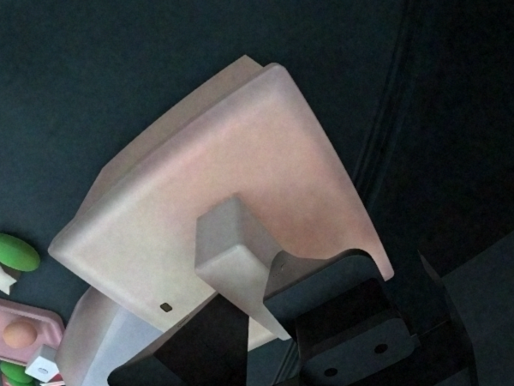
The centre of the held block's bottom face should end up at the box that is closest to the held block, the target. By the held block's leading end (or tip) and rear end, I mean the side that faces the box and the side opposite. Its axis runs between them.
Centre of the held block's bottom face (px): (257, 251)
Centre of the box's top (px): (236, 267)
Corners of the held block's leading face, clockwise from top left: (193, 220), (235, 191), (307, 276), (272, 295)
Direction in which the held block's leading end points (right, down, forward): [-0.13, -0.66, 0.74]
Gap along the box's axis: 5.6 mm
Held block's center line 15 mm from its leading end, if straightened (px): (261, 272)

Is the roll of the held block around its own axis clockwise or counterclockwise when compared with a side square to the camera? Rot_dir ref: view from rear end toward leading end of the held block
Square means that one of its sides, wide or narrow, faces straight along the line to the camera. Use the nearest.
Counterclockwise

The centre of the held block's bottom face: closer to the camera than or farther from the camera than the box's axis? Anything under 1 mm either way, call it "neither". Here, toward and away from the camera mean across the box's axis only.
Closer

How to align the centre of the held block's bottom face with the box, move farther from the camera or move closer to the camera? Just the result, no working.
Farther

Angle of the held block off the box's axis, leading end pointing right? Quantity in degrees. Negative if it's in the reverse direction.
0

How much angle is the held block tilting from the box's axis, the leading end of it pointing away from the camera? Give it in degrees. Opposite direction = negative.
-2

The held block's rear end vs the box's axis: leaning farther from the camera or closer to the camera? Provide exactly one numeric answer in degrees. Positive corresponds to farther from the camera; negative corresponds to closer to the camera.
2
